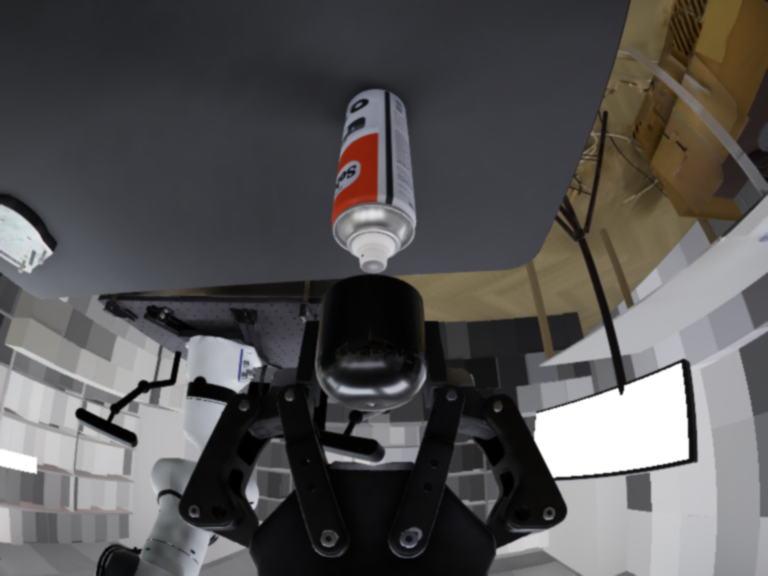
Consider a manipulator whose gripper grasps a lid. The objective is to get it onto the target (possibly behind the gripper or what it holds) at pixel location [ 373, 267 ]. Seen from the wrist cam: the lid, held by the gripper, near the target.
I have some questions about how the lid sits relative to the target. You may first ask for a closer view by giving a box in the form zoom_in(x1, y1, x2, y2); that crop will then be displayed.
zoom_in(240, 200, 450, 410)
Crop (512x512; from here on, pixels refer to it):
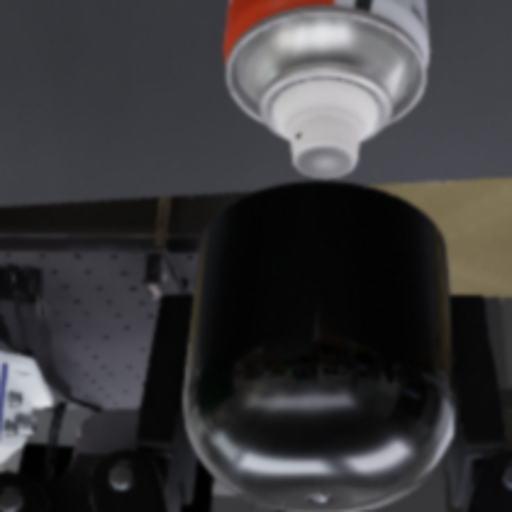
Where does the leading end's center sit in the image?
[322, 261]
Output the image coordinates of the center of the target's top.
[324, 163]
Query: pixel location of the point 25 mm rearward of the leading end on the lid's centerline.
[321, 365]
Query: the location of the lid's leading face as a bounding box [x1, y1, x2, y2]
[199, 180, 446, 324]
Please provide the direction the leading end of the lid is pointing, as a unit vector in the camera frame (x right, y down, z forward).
[-0.01, -0.78, 0.62]
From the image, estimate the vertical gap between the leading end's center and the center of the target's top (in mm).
27.1 mm
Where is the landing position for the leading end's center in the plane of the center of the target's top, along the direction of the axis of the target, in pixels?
[324, 154]
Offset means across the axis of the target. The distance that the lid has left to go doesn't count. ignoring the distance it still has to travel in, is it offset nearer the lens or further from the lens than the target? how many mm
nearer the lens, 3.7 mm
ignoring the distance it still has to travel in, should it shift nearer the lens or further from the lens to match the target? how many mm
further from the lens, 3.7 mm
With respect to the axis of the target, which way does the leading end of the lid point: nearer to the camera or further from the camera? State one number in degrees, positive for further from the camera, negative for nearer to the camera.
9
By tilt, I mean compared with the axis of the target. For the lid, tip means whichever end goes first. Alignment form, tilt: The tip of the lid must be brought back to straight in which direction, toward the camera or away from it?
The tip must be brought back 9° toward the camera.
